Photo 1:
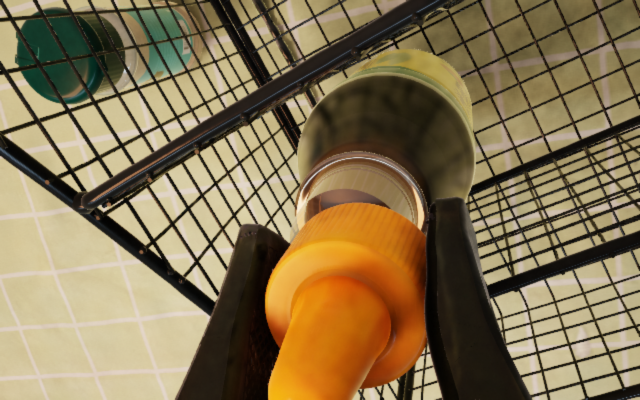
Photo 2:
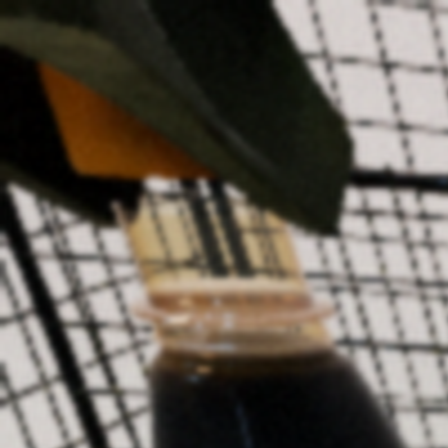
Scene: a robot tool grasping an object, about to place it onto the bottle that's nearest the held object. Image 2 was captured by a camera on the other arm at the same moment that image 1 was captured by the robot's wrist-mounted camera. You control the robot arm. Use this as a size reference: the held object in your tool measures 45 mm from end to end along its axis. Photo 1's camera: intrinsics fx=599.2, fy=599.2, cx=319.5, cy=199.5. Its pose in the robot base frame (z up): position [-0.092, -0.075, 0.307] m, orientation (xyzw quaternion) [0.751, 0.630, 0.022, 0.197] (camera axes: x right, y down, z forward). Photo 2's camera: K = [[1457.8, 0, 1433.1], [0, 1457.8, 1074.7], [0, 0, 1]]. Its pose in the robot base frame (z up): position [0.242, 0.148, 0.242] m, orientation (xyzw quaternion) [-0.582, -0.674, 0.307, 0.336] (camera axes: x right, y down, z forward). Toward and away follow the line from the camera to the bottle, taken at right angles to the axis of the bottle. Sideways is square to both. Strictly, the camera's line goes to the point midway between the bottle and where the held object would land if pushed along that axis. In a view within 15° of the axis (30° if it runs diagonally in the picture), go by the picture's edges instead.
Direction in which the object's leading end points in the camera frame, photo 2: [-0.05, 0.82, 0.57]
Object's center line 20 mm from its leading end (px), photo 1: (340, 324)
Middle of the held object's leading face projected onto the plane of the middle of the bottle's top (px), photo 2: (230, 295)
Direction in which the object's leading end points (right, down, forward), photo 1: [0.27, -0.31, 0.91]
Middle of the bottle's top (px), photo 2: (229, 290)
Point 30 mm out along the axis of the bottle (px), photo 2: (163, 100)
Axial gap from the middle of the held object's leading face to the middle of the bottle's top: 20 mm
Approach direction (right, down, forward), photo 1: [0.22, -0.32, 0.92]
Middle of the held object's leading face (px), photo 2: (187, 171)
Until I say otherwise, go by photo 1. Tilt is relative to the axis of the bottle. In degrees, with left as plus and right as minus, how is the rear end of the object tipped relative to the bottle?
+3°
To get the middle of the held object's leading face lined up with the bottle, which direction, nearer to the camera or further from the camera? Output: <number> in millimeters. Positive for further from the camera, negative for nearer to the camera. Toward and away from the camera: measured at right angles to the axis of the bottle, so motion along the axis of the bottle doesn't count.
-2
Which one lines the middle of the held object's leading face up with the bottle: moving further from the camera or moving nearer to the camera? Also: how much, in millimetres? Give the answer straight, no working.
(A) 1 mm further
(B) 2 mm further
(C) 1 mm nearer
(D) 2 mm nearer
D
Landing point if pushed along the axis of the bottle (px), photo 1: (376, 237)
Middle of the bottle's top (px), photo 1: (357, 221)
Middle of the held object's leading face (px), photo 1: (363, 274)
